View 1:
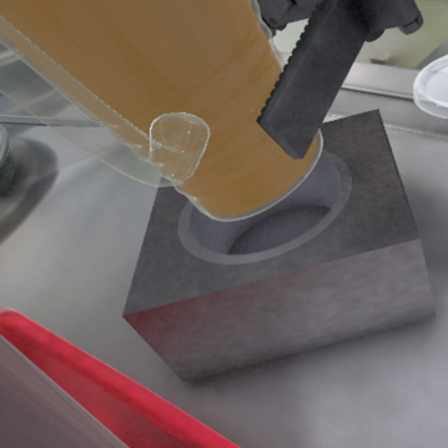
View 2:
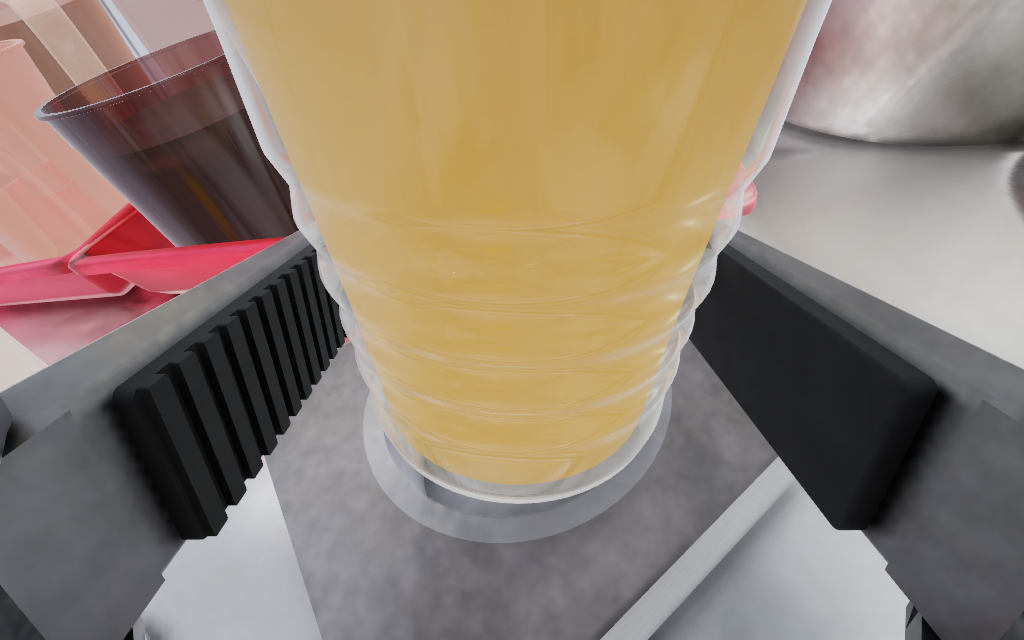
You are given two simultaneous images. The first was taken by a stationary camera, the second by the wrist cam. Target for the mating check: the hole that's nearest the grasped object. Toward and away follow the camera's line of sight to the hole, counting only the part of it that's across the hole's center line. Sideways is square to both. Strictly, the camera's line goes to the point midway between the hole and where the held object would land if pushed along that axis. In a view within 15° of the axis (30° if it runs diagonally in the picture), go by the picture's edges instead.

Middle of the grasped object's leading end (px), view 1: (263, 171)
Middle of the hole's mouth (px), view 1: (265, 198)
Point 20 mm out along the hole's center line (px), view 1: (248, 162)
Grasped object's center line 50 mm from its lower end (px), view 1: (189, 77)
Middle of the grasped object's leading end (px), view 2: (517, 385)
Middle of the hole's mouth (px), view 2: (510, 382)
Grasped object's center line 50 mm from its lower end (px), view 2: (517, 177)
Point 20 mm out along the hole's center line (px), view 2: (495, 330)
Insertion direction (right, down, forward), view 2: [0.18, 0.71, 0.68]
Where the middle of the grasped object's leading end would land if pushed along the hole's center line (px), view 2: (523, 406)
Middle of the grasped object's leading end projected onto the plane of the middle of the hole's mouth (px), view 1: (269, 186)

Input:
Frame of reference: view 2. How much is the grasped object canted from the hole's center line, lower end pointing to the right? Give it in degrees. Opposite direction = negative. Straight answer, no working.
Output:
-11

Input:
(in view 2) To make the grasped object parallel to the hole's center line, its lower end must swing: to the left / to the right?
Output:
Right

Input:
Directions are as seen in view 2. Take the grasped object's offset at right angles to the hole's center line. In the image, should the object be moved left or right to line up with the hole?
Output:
Left

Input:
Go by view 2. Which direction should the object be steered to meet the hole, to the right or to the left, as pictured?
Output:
It should be steered to the left.

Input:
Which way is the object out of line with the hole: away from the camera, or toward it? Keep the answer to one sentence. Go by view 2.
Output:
It is out of line toward the camera.

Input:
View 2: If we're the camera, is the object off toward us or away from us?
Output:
toward us

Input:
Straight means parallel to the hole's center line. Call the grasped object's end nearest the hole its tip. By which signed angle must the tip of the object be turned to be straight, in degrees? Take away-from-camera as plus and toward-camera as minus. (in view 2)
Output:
+6°

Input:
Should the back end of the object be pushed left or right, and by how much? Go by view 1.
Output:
Right, 12°

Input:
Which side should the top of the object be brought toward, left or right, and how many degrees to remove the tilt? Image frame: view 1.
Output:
Right, 12°
